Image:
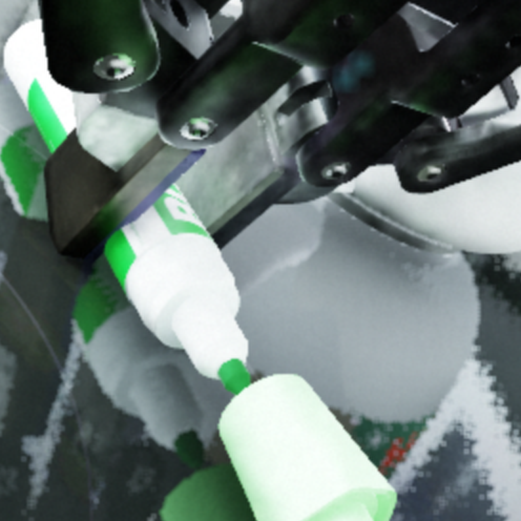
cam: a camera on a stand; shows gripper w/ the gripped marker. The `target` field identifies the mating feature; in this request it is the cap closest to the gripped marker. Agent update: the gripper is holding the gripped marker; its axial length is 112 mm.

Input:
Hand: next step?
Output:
It's lined up and straight, so slide it straight in.
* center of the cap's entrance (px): (265, 410)
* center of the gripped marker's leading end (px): (246, 395)
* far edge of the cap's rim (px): (277, 432)
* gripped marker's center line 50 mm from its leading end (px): (135, 209)
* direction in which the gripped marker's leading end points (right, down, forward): [0.47, 0.60, -0.64]
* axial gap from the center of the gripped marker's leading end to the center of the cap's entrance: 5 mm
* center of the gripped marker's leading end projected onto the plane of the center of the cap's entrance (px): (259, 418)
